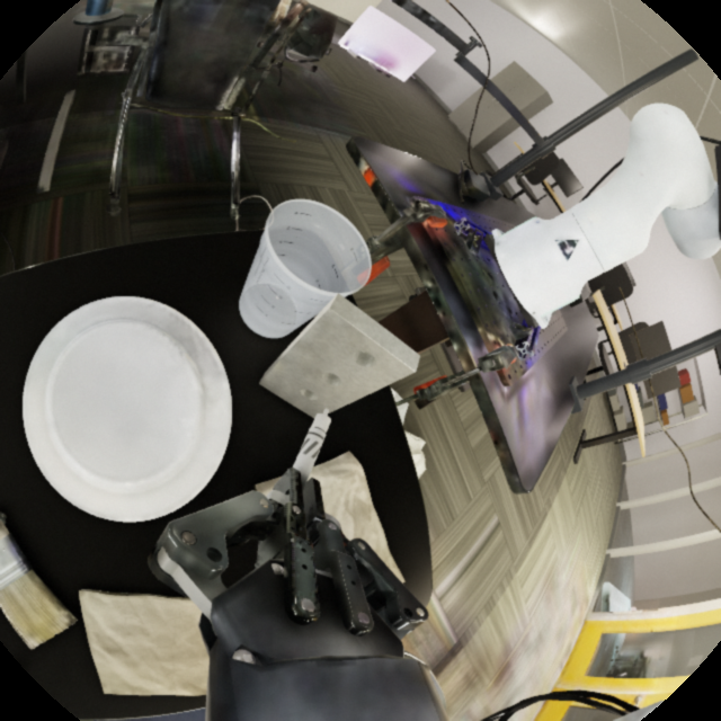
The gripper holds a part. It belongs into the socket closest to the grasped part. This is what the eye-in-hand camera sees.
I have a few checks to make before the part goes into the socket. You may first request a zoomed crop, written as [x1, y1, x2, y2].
[270, 360, 390, 480]
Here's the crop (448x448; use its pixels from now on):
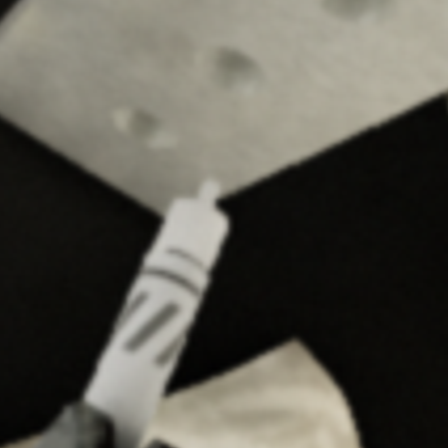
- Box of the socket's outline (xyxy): [194, 46, 269, 95]

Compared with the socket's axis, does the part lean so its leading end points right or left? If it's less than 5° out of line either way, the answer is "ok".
ok
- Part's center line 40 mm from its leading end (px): (133, 372)
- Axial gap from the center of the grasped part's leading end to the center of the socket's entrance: 23 mm
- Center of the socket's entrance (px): (232, 71)
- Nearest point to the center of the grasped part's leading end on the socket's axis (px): (187, 170)
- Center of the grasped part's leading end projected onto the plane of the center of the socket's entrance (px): (258, 81)
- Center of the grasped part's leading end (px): (214, 181)
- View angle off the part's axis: 65°
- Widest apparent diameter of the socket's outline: 81 px
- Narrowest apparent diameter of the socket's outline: 40 px
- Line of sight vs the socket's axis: 60°
